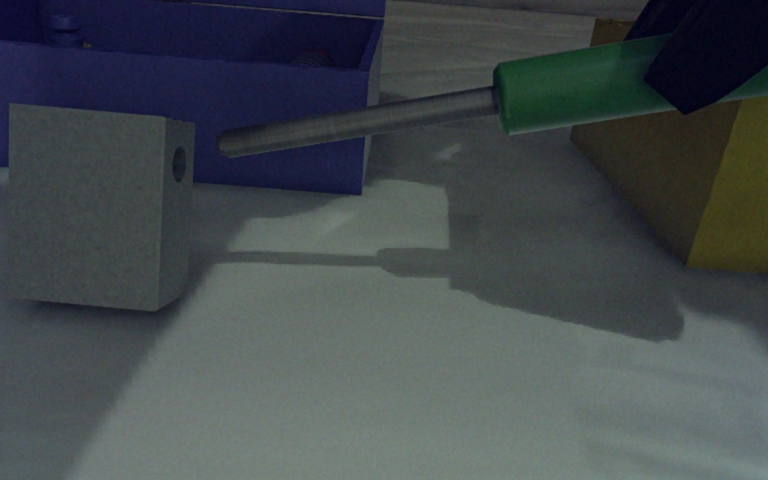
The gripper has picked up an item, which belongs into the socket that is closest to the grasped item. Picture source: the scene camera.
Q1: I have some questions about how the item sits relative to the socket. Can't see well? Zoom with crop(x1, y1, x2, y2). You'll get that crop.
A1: crop(150, 0, 410, 260)
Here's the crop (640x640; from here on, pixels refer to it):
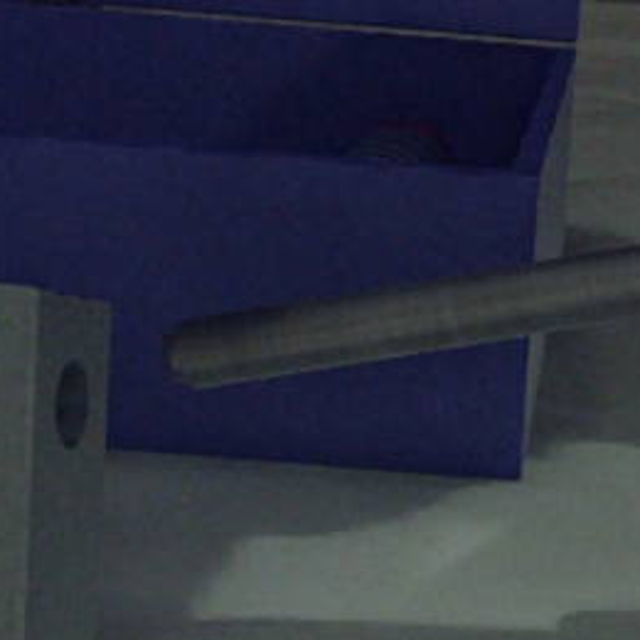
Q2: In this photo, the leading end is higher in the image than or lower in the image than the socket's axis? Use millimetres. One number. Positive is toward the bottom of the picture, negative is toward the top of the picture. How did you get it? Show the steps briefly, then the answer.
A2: Leading end at (169, 357), socket at (72, 404)
Gap along the axis ≈ 9.3 mm
Pushed straight in, it lands at (65, 348)
Its miss has a component of 55.6 px toward the top of the picture
Scale that way ≈ 11.26 px/mm
Offset = 55.6 / 11.26 = 4.9 mm
Final answer: -4.9
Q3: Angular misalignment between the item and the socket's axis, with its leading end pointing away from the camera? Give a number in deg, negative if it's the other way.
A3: 4
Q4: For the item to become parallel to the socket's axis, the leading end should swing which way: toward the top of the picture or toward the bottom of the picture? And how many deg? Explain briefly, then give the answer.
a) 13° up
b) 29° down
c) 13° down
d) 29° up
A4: Leading end at (169, 357)
30 mm back along its center line: (501, 303)
If it were straight, that would be at (507, 387)
The difference has a component of 82.1 px toward the top of the picture
At about 11.65 px/mm, that's 82.1 / 11.65 = 7.0 mm
Its tail end leans asin(7.0 / 30) = 13° that way, so its leading end points toward the bottom of the picture
Final answer: a
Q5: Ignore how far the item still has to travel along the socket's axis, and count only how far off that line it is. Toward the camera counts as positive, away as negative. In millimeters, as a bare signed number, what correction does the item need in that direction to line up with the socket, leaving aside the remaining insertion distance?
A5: -2.4
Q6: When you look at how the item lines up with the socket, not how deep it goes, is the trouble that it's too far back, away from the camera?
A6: No
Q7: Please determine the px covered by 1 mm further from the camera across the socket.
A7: 4.1
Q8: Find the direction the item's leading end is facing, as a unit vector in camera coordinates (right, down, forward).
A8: [-0.98, 0.14, 0.12]
